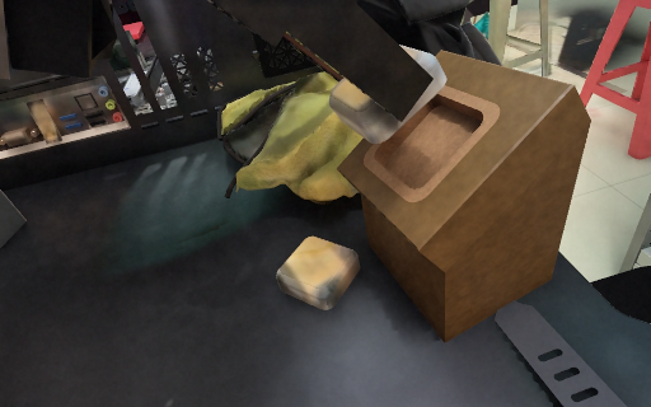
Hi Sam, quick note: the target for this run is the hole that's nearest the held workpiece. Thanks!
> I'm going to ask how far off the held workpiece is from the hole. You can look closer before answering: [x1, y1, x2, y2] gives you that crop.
[330, 20, 590, 280]
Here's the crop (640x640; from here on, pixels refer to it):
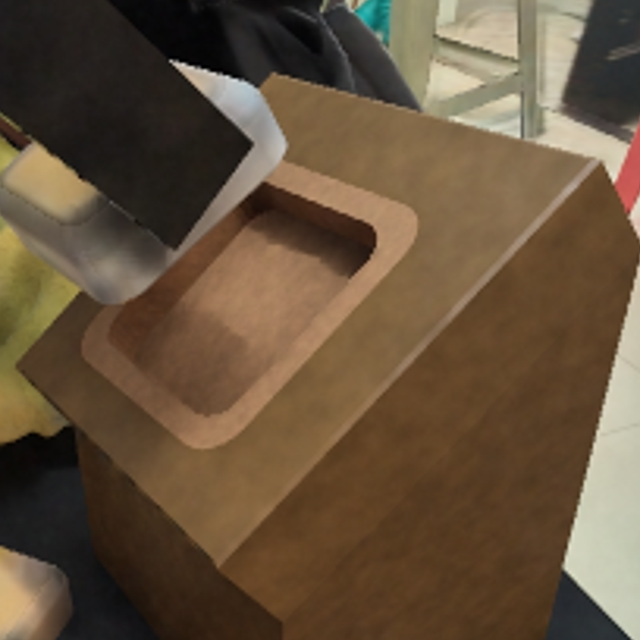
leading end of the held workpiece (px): [148, 201]
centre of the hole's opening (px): [229, 290]
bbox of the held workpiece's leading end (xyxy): [19, 100, 304, 320]
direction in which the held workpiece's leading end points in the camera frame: [0.57, 0.57, 0.59]
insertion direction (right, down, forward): [0.65, 0.49, 0.58]
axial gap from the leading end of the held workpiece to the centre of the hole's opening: 22 mm
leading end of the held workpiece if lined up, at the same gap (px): [153, 204]
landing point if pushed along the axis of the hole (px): [224, 286]
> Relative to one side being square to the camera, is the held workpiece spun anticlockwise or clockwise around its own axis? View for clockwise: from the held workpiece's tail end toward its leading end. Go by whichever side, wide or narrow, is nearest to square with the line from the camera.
anticlockwise
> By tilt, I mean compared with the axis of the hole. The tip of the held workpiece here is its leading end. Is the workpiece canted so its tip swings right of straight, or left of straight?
Left
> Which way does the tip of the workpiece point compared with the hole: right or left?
Left
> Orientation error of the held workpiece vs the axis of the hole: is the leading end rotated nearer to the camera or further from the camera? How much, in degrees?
nearer, 1 degree
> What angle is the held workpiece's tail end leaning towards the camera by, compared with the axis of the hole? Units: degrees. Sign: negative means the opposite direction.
-1
